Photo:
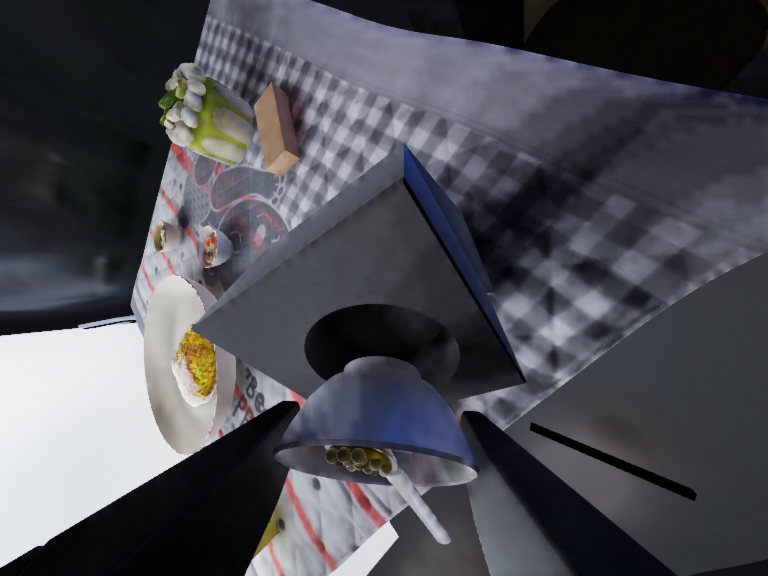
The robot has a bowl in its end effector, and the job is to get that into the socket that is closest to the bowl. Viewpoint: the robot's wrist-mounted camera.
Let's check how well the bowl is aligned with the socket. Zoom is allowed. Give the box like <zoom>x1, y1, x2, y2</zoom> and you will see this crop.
<zoom>200, 136, 640, 576</zoom>
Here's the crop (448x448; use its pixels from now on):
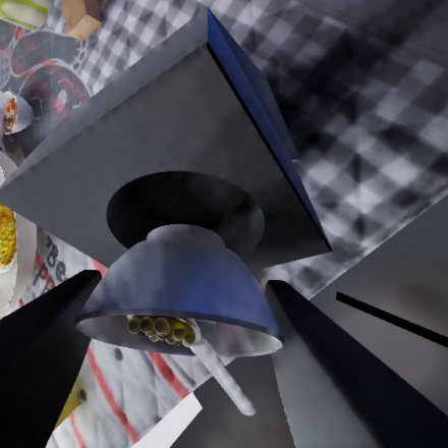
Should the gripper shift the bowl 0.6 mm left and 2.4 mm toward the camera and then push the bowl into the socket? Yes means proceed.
No. Tilt the bowl's back end 6 degrees toward the camera, pivoting on its leading end. Then make that move, and guide it straight in.
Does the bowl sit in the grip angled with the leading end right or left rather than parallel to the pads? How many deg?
Right, 1 degree
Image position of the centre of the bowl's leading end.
x=185, y=244
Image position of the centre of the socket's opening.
x=184, y=228
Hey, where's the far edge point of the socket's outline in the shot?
x=181, y=267
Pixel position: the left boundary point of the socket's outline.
x=107, y=222
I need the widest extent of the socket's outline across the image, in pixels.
159 px
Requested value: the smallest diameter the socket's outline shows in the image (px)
96 px
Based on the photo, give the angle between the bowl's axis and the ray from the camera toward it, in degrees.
65 degrees
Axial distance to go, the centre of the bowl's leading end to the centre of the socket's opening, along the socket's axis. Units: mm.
3.0 mm
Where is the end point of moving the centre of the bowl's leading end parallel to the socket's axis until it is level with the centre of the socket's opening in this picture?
x=186, y=234
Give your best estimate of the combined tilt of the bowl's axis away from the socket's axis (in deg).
6 degrees
